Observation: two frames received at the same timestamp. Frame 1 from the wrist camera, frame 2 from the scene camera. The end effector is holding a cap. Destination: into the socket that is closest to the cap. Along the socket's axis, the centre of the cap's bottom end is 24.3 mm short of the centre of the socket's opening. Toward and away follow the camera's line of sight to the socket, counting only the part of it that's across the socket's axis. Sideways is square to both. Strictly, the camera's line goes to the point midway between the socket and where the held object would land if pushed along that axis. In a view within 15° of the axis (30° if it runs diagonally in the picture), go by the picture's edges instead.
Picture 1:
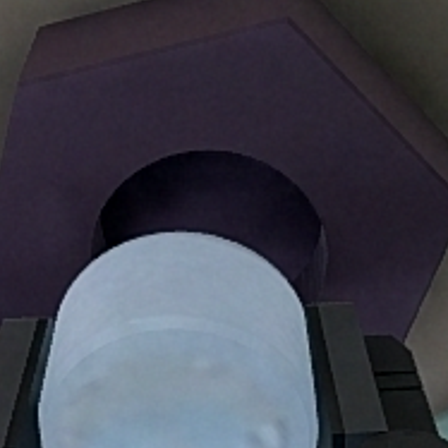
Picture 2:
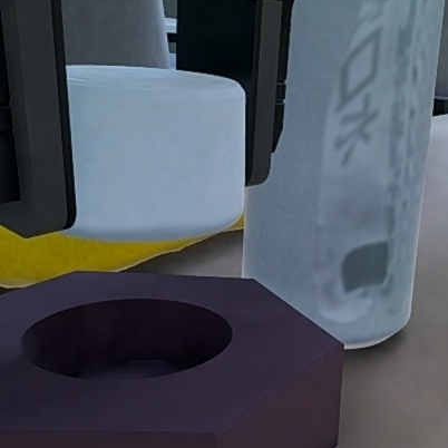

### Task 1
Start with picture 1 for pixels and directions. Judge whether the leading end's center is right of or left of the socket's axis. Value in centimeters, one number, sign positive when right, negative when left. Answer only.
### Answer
-0.32

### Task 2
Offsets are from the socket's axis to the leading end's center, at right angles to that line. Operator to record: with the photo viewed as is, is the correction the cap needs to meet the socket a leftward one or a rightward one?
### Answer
Rightward

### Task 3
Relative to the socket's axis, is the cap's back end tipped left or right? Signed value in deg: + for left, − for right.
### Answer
-1

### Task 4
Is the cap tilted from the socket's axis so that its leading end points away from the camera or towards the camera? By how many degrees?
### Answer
0 degrees

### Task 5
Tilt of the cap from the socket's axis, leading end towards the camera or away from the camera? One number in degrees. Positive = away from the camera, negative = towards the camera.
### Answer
0

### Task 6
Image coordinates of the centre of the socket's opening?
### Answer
[208, 259]

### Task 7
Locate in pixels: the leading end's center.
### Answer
[181, 340]

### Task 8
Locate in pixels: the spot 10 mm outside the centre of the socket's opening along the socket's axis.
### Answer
[206, 291]

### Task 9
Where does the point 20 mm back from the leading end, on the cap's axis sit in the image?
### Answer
[177, 420]

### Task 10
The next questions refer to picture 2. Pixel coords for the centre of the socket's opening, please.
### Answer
[131, 334]

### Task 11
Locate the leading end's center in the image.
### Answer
[142, 212]

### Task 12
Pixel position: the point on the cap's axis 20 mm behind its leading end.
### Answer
[137, 105]

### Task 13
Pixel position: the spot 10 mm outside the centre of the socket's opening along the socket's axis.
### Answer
[129, 287]

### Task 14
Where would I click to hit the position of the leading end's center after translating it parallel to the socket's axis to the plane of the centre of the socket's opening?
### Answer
[145, 330]

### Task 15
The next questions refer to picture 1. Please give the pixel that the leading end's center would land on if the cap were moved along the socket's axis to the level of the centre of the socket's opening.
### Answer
[188, 259]
